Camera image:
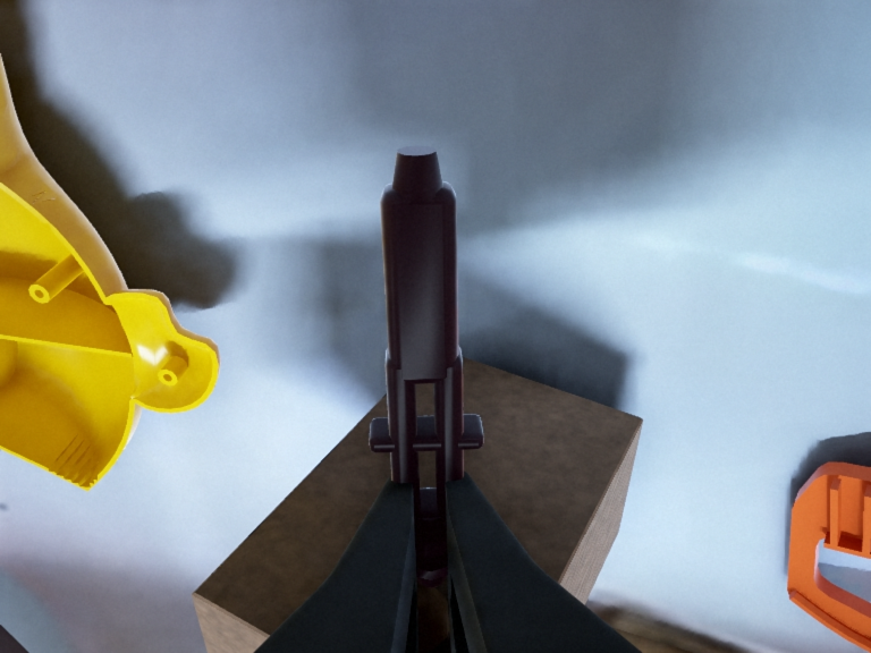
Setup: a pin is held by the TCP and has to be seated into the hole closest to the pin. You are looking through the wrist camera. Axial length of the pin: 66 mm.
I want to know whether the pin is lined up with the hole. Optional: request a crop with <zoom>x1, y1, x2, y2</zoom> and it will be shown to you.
<zoom>240, 243, 650, 653</zoom>
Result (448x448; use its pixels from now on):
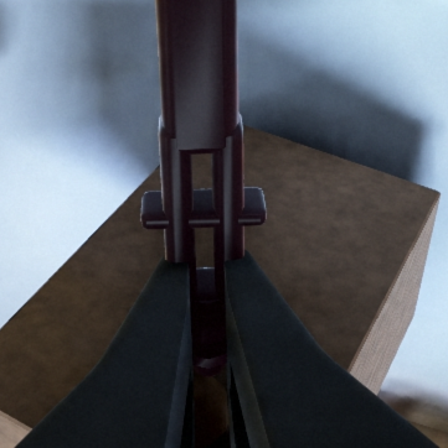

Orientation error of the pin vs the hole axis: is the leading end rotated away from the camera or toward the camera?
toward

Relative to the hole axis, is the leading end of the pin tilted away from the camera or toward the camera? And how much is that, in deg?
10° toward

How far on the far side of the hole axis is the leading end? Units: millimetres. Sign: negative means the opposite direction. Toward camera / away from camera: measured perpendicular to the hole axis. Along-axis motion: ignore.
4.2

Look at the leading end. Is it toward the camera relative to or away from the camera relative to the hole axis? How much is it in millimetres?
4.2 mm away

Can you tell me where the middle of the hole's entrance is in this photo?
(185, 408)

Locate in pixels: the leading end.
(208, 371)

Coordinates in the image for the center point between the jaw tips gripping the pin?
(206, 284)

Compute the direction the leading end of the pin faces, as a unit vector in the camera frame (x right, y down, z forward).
[0.02, 0.91, 0.42]

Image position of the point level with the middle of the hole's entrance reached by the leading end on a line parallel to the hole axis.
(208, 382)

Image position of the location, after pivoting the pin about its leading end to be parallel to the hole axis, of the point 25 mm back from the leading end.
(210, 243)
